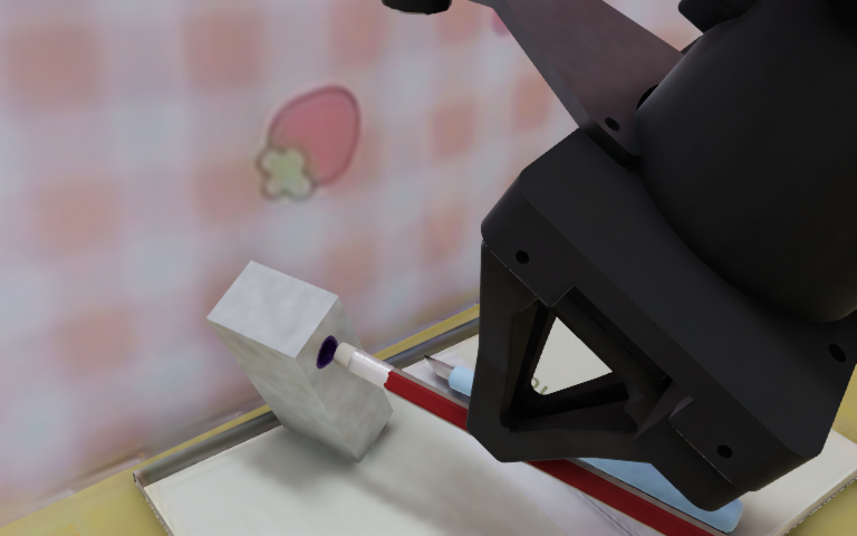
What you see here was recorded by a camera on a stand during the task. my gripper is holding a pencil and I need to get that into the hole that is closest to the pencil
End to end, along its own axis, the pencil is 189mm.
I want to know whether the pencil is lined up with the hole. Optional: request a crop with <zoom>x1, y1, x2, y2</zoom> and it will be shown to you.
<zoom>270, 290, 410, 430</zoom>
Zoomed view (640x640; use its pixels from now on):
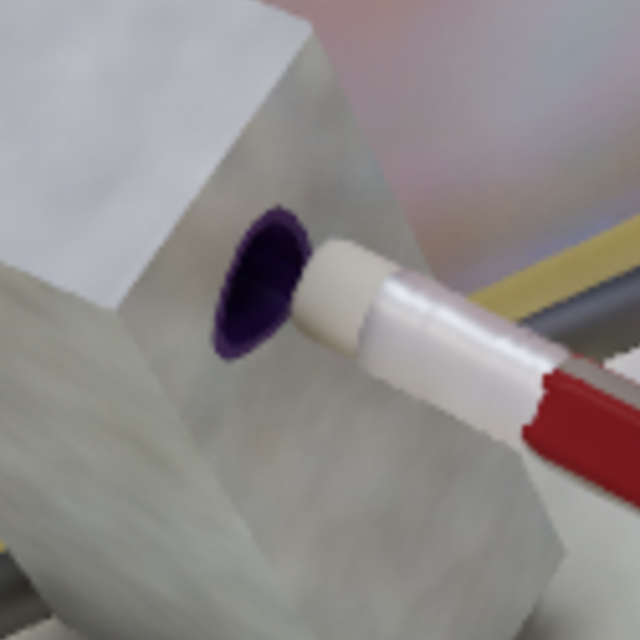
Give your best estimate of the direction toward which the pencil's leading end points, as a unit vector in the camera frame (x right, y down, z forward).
[-0.84, -0.37, 0.40]
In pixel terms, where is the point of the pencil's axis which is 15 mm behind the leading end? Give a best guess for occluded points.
[504, 377]
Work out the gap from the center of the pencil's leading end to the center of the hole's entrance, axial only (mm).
2.7
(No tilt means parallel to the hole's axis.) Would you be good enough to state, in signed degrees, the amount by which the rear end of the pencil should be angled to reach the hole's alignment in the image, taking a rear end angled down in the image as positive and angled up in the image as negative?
-3.3°
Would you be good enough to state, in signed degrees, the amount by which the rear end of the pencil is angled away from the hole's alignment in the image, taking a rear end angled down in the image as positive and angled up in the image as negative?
+3.3°
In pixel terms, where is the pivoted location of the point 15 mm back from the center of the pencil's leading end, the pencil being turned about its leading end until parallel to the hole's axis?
[506, 363]
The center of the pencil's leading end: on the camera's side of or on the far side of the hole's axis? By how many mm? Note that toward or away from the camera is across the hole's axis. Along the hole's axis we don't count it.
1.5 mm to the far side
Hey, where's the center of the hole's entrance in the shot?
[263, 283]
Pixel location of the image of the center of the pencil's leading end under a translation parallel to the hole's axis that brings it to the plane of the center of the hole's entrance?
[283, 266]
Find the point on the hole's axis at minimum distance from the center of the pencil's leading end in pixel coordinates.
[296, 298]
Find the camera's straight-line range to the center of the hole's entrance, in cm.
27.1 cm
